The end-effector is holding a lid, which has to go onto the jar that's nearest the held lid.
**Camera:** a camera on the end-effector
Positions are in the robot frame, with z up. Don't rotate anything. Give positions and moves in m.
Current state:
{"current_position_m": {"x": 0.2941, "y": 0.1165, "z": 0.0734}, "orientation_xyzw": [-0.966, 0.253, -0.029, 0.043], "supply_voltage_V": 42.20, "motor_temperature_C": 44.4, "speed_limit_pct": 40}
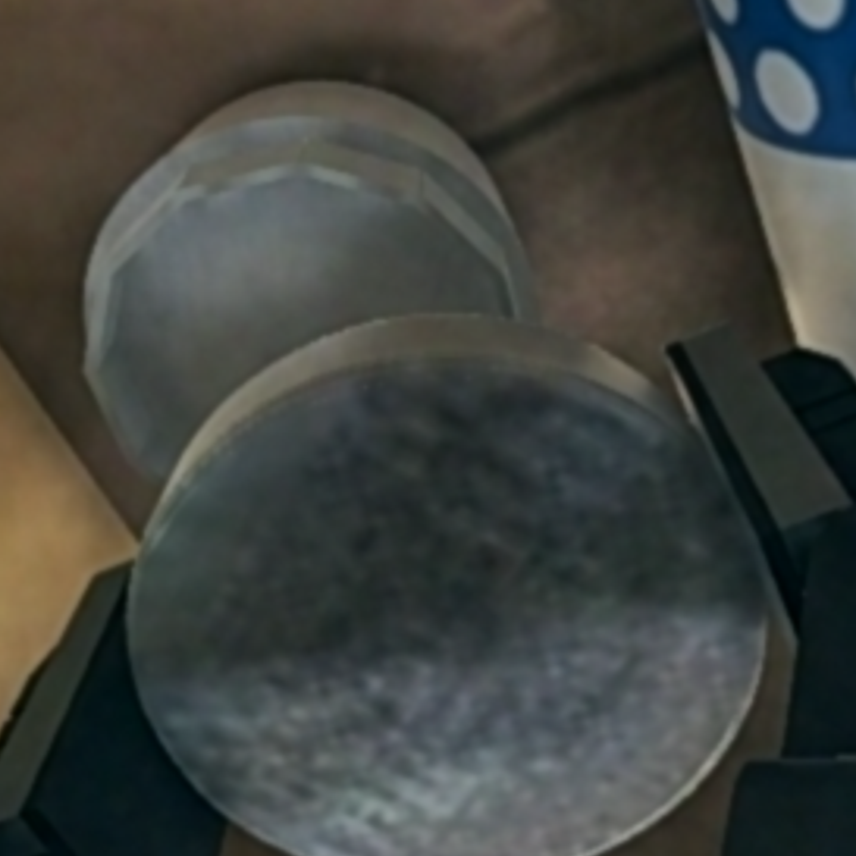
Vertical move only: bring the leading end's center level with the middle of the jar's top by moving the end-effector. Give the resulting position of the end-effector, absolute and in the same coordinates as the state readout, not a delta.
{"x": 0.2941, "y": 0.1165, "z": 0.0467}
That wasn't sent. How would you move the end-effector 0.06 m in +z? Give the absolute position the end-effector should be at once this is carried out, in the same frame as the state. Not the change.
{"x": 0.2941, "y": 0.1165, "z": 0.1334}
